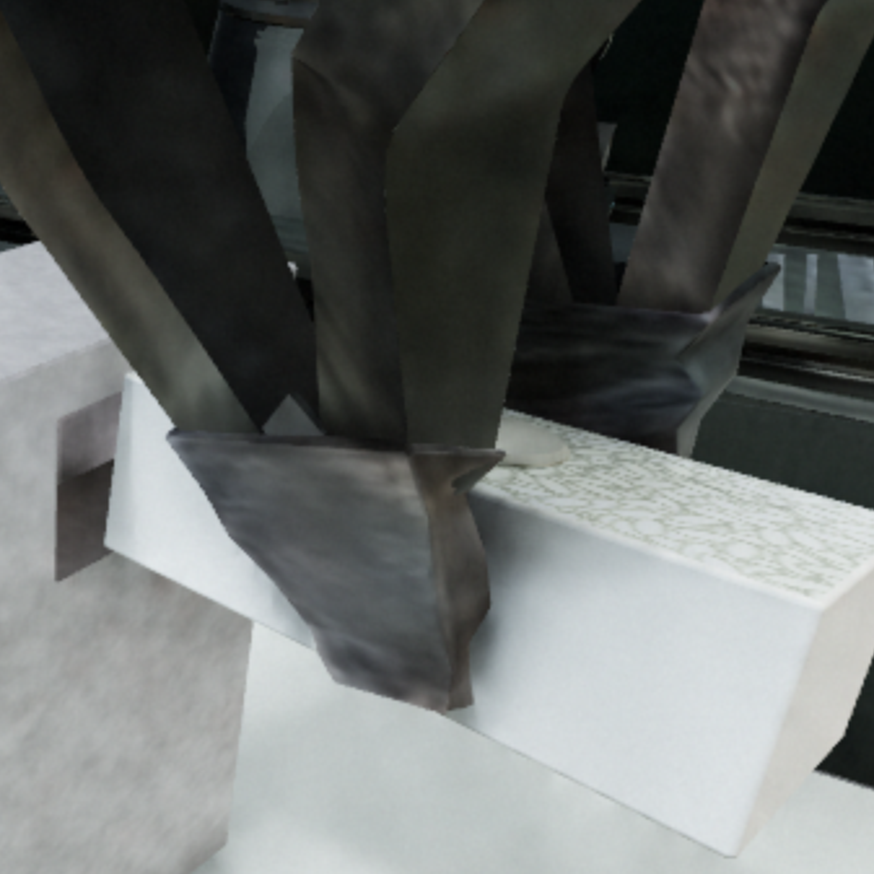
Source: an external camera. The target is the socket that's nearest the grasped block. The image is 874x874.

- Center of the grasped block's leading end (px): (200, 442)
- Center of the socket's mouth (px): (155, 456)
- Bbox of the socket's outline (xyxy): [55, 335, 249, 584]
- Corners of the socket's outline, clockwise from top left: (56, 418), (249, 335), (234, 486), (55, 584)
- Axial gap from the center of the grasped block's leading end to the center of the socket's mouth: 1.3 mm
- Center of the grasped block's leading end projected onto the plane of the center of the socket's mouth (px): (193, 439)
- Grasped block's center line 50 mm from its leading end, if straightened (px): (584, 621)

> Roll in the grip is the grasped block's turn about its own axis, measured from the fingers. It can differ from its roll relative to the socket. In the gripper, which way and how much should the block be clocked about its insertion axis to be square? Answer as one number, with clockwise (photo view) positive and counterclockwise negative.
-11°

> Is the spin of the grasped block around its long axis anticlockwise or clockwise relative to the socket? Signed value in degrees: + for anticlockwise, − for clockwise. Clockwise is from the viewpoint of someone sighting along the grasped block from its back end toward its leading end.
-12

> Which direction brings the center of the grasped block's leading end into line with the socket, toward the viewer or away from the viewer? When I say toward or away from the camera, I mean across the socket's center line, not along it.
Toward

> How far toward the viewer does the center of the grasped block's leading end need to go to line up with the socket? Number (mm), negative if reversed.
+6.2

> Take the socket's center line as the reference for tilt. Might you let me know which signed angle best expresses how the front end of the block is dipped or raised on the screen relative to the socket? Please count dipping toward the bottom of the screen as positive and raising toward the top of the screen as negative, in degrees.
+4°

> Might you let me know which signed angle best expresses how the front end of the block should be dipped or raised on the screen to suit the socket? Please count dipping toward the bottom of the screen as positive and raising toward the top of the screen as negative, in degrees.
-4°

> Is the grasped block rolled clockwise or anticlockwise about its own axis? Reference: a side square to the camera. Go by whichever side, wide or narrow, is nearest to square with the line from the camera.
Anticlockwise

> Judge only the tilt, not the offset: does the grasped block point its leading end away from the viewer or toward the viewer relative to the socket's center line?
Away

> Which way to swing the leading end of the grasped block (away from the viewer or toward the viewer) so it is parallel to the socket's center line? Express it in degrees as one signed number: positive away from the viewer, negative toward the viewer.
-3
